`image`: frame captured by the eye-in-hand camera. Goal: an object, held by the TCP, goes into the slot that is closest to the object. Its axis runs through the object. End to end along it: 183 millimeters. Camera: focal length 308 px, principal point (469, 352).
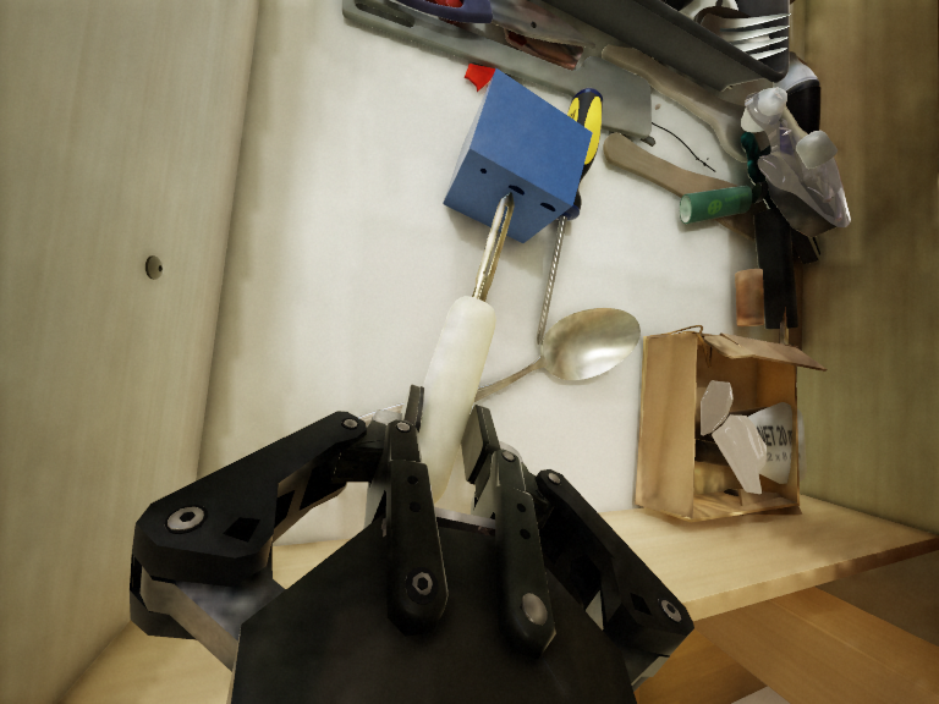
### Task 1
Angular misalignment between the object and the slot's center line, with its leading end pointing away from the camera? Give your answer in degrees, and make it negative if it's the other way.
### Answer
-1

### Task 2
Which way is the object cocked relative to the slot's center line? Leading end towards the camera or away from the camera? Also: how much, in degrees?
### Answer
towards, 1°

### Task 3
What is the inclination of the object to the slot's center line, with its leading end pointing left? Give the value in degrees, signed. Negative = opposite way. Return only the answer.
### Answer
-1

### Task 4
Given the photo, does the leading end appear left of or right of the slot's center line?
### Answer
left

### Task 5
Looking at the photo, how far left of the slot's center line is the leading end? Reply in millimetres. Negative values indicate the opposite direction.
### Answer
3

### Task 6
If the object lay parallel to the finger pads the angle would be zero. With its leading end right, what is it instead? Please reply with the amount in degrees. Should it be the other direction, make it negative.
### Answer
-1

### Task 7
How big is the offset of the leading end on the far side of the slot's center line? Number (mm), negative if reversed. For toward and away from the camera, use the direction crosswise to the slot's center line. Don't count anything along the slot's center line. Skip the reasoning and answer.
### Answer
1

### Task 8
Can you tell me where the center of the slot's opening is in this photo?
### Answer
(517, 189)

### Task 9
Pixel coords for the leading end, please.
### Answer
(511, 192)

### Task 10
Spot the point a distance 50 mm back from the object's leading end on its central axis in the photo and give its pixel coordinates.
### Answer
(486, 269)

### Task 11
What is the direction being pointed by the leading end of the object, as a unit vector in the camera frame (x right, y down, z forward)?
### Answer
[0.30, -0.95, 0.13]

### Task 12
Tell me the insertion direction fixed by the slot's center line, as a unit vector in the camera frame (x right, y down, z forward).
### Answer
[0.29, -0.95, 0.14]

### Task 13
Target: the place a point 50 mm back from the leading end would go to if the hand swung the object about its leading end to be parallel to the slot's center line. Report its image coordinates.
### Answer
(487, 269)

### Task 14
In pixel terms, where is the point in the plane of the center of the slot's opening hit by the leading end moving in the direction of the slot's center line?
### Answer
(512, 189)
